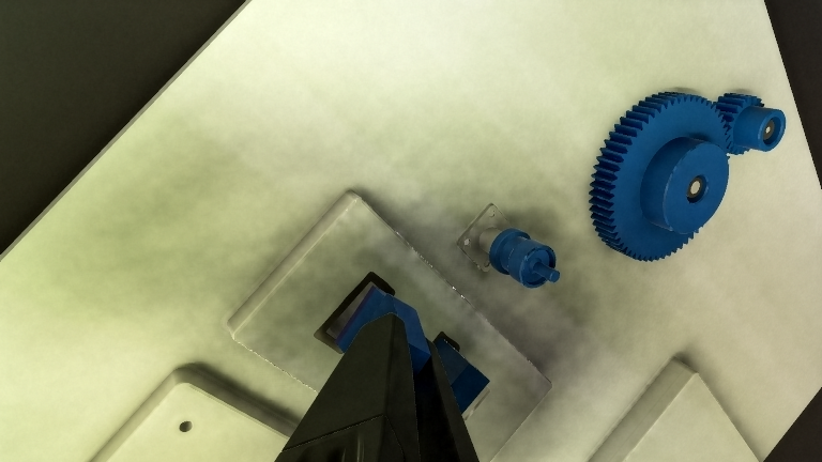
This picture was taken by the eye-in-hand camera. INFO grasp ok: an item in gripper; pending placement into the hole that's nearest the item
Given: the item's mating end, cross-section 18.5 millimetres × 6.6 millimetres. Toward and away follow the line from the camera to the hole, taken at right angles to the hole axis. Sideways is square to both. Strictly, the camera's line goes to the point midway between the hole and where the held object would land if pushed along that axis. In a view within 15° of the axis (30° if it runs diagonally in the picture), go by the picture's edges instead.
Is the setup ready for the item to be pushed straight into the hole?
Not yet. Turn the item 8.7° clockwise, as seen from its tail end. Shift the item 3 mm away from the camera. Then push it straight in.
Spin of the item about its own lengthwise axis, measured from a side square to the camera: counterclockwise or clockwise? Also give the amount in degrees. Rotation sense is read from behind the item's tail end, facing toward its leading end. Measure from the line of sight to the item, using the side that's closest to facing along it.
Counterclockwise, 15.3°
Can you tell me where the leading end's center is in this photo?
[362, 317]
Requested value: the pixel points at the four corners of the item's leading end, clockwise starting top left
[372, 285], [389, 294], [352, 350], [334, 341]
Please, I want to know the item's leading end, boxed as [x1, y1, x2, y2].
[334, 285, 389, 350]
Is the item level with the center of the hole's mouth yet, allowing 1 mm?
No
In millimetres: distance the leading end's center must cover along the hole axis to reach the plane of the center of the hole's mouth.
7 mm
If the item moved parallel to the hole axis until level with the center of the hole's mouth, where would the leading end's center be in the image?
[352, 306]
